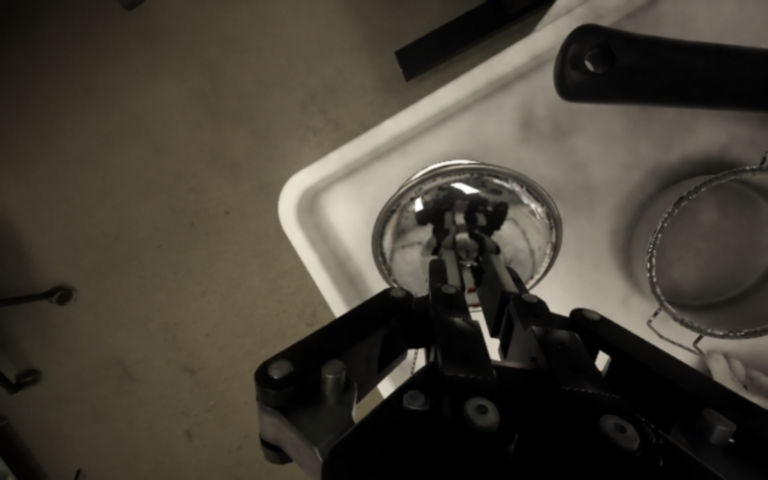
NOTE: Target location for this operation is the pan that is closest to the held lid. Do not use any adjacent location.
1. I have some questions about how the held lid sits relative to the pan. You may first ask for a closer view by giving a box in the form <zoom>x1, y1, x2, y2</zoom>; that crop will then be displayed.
<zoom>310, 100, 660, 450</zoom>
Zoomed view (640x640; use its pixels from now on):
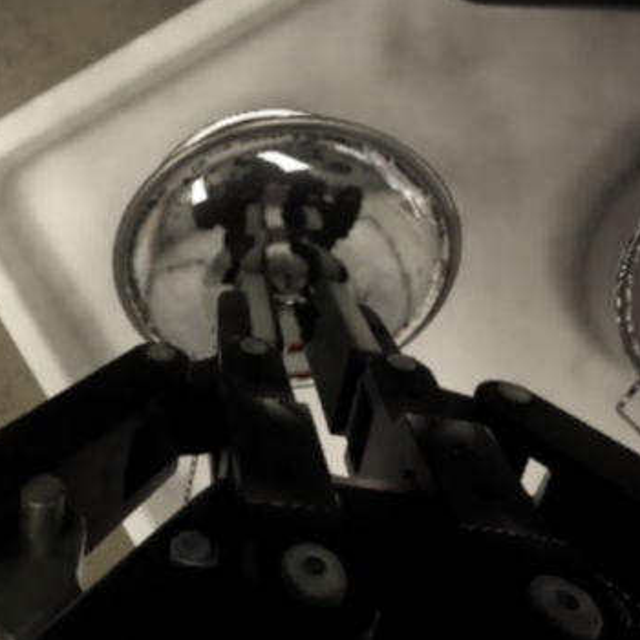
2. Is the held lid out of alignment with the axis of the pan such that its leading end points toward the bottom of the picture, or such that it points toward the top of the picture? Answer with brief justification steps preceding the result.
Leading end at [279, 270]
20 mm back along its center line: [287, 318]
If it were straight, that would be at [286, 288]
The difference has a component of 31.1 px toward the bottom of the picture
At about 3.77 px/mm, that's 31.1 / 3.77 = 8.2 mm
Its tail end leans asin(8.2 / 20) = 24° that way, so its leading end points toward the top of the picture
=> up
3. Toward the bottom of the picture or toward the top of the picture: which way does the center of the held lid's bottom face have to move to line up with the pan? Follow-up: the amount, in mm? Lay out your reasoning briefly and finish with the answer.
Leading end at [279, 270], pan at [269, 252]
Gap along the axis ≈ 43.6 mm
Pushed straight on, it lands at [269, 242]
Its miss has a component of 9.2 px toward the top of the picture
Scale that way ≈ 2.79 px/mm
Offset = 9.2 / 2.79 = 3.3 mm
=> down, 3.3 mm
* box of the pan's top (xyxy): [130, 109, 415, 382]
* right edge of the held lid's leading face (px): [455, 271]
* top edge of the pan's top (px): [275, 107]
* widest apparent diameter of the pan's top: 286 px
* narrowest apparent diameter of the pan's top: 274 px
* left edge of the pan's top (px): [130, 248]
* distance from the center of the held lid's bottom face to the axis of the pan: 3.3 mm
